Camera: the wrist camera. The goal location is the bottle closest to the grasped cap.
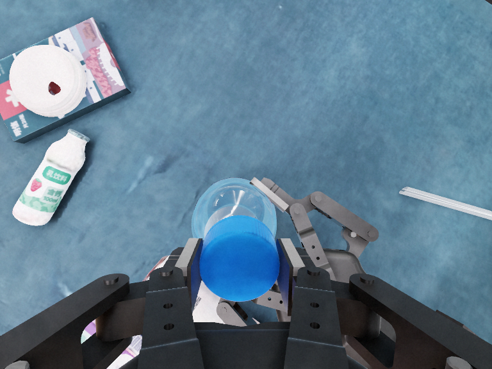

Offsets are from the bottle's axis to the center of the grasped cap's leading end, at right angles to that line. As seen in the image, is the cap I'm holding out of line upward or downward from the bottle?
downward
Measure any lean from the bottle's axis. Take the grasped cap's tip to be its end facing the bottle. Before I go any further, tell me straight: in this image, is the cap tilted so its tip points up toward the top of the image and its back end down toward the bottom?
Yes
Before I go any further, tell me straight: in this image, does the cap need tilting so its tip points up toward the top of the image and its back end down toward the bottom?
No
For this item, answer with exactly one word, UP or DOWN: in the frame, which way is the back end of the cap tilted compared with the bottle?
DOWN
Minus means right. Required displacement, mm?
4 mm
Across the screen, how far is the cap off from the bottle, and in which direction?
4 mm to the right
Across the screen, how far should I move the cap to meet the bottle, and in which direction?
4 mm to the left
